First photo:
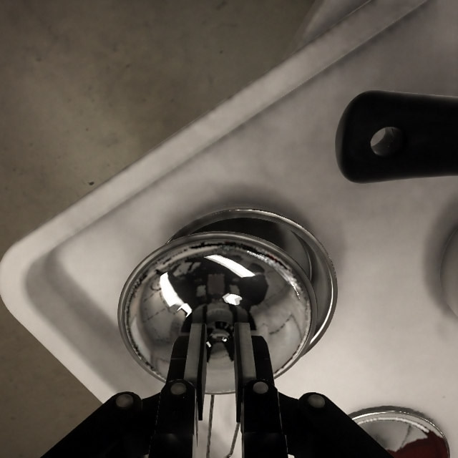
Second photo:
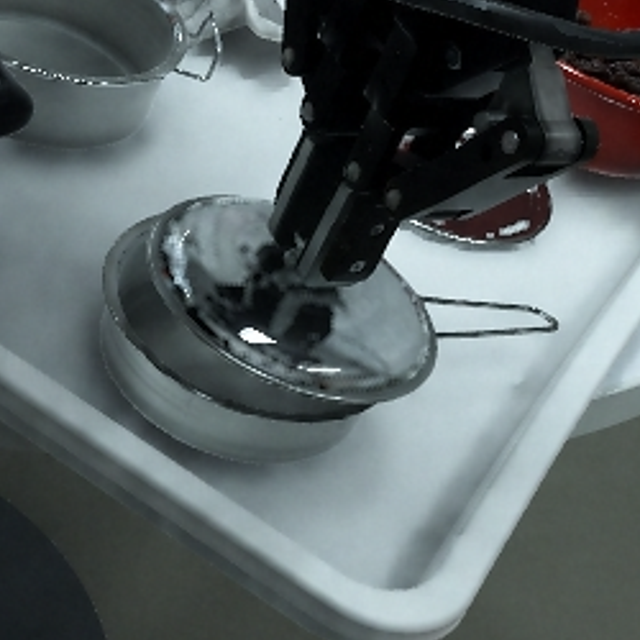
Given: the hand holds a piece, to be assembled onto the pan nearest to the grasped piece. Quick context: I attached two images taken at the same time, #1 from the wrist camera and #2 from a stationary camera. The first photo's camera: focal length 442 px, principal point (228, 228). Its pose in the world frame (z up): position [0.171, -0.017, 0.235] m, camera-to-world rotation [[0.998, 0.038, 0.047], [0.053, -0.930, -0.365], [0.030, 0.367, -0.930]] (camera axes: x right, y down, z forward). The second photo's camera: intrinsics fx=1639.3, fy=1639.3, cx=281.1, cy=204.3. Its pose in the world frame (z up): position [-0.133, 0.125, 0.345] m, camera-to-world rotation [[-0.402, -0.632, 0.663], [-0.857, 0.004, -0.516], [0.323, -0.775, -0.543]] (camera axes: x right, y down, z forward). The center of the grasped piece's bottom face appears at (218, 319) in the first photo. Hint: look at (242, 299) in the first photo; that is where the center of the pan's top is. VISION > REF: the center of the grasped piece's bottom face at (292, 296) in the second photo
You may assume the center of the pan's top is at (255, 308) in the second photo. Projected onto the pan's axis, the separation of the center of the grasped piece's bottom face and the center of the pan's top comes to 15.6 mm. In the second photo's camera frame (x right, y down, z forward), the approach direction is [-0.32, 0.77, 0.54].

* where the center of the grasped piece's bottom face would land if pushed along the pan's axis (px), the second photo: (276, 334)
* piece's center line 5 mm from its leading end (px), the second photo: (299, 284)
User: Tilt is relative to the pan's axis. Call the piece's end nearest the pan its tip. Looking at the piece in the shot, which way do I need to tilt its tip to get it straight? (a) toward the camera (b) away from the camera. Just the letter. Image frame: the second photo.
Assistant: b
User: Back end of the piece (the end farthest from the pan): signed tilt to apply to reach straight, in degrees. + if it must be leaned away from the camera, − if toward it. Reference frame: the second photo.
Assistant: -3°
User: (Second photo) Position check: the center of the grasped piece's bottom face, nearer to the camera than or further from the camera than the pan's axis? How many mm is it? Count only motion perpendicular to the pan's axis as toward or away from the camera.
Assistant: 8.3 mm nearer
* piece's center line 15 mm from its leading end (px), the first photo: (219, 339)
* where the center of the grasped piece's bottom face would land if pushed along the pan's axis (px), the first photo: (218, 302)
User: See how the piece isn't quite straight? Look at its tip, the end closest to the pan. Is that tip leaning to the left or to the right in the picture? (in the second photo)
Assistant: Left
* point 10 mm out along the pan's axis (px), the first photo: (243, 310)
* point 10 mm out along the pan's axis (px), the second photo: (265, 284)
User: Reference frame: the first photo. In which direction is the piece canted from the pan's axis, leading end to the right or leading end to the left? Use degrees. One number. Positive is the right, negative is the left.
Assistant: 0
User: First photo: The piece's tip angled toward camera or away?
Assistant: toward
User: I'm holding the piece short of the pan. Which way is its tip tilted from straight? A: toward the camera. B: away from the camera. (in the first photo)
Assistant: A
